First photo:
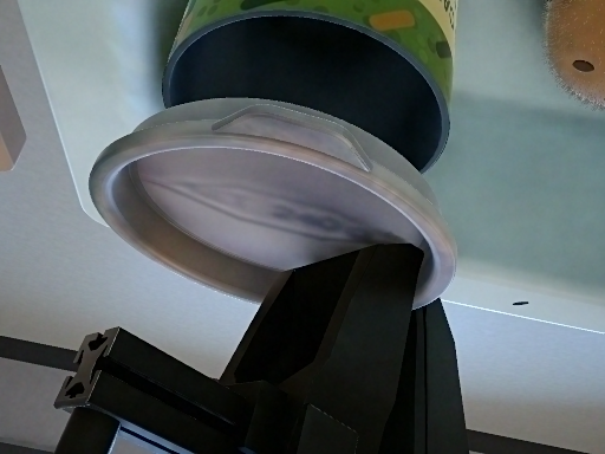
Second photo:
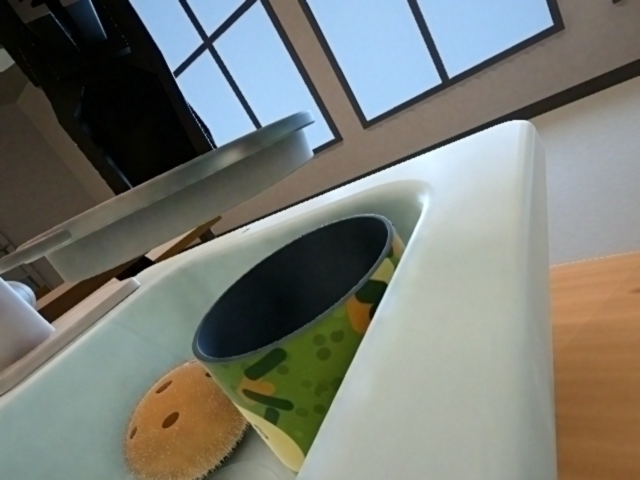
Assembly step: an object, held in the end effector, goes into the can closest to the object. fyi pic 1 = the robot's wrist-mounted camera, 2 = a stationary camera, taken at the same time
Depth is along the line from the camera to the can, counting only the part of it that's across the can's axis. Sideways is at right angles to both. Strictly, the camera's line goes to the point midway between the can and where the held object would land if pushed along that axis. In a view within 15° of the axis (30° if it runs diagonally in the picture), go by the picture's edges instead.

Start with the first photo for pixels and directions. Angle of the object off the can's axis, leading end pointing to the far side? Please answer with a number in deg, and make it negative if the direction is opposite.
-4
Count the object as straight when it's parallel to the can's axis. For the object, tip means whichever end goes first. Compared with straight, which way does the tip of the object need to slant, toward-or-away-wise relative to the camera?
Away from the camera
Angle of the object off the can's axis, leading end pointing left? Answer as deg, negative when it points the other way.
-3
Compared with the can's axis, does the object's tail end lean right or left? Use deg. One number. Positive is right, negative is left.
-3
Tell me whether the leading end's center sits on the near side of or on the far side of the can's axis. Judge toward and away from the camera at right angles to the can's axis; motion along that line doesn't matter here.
near side
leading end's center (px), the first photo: (282, 200)
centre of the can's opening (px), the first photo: (303, 123)
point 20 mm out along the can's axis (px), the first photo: (287, 198)
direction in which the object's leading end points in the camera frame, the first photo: [0.22, -0.87, 0.44]
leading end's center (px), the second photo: (199, 211)
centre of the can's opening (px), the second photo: (289, 276)
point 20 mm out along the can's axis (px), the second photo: (250, 216)
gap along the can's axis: 0.0288 m
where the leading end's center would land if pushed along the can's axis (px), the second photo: (267, 306)
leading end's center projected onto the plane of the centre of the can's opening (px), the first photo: (307, 82)
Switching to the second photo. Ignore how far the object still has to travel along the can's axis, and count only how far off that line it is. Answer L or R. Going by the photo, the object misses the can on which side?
L
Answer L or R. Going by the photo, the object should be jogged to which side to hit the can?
R
